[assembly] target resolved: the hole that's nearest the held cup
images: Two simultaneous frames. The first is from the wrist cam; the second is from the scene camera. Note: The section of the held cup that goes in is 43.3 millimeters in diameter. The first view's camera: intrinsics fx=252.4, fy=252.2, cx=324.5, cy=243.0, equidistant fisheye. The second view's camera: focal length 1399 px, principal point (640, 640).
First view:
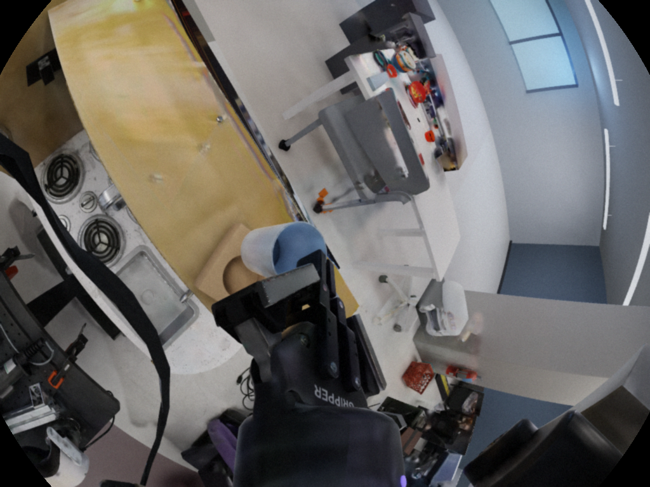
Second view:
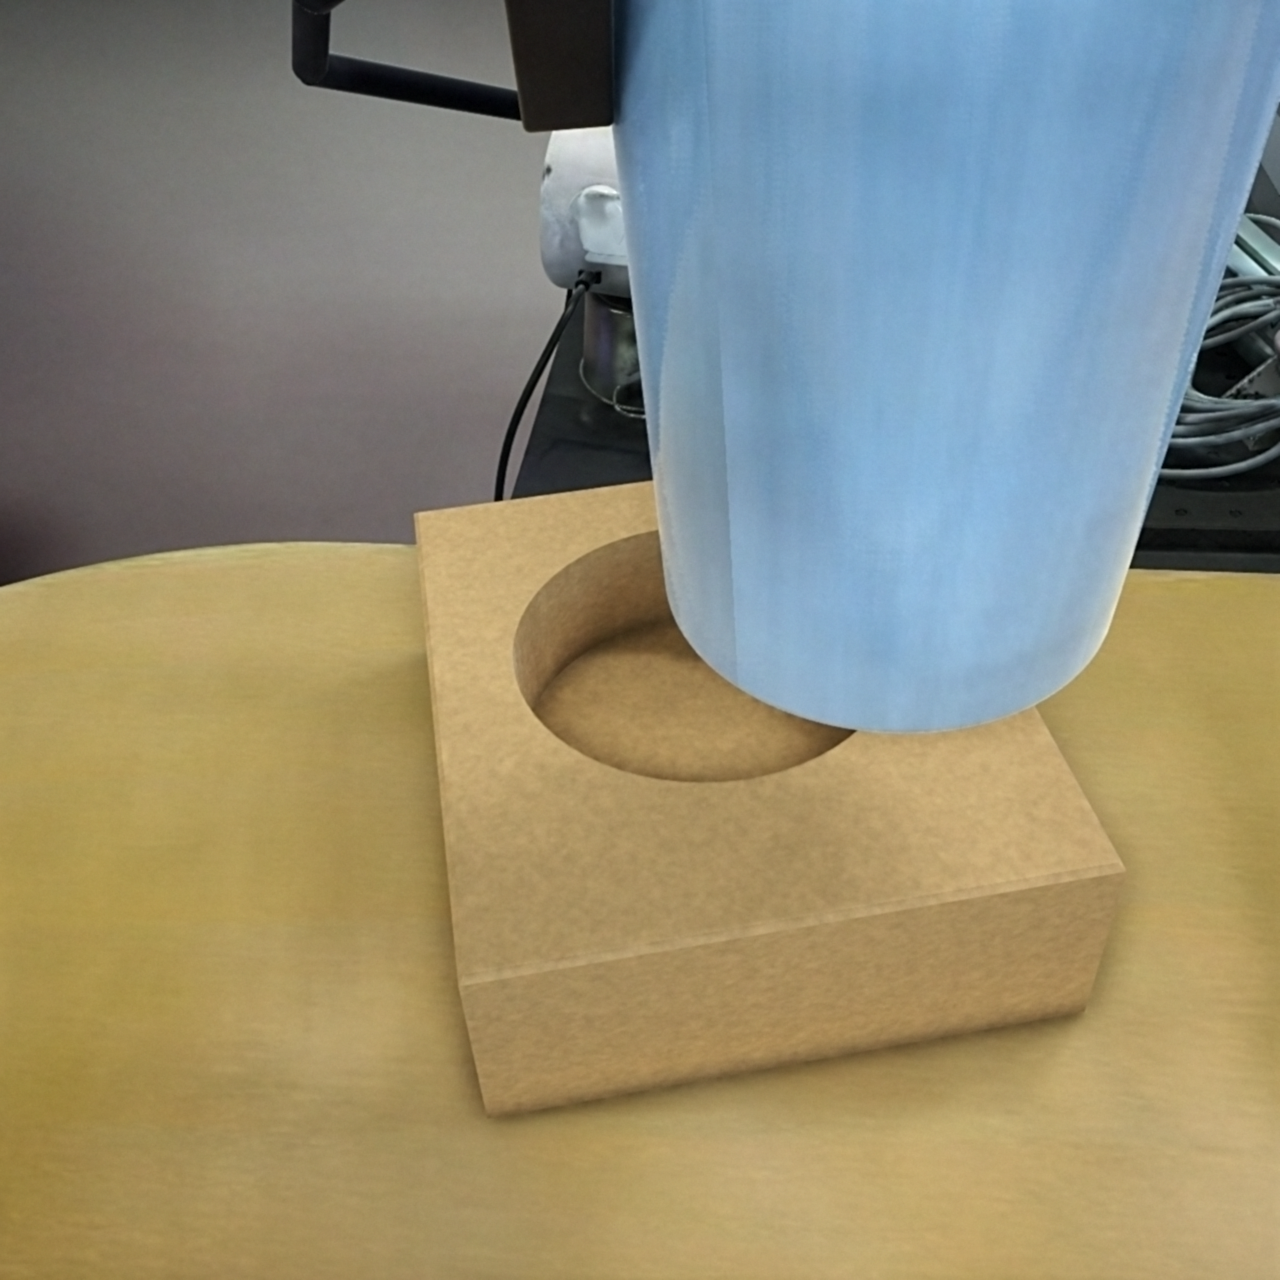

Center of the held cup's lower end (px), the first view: (260, 250)
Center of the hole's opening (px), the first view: (244, 277)
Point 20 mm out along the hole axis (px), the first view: (251, 280)
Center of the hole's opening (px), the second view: (703, 641)
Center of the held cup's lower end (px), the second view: (884, 581)
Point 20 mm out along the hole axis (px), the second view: (701, 508)
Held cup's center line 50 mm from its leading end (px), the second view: (935, 43)
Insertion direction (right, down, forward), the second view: [0.04, 0.74, 0.67]
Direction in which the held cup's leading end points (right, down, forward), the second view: [0.04, 0.74, 0.67]
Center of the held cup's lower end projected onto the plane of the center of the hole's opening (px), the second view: (864, 784)
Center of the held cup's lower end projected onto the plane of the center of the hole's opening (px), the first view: (249, 249)

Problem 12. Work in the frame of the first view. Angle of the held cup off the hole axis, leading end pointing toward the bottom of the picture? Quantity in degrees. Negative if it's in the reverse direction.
0

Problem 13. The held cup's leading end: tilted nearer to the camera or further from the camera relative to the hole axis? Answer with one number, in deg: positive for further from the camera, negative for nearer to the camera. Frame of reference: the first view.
-1

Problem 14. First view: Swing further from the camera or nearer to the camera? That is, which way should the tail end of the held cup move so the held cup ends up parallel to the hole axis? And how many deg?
Nearer, 1 deg

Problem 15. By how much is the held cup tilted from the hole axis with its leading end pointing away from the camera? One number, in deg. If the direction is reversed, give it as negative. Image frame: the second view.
1
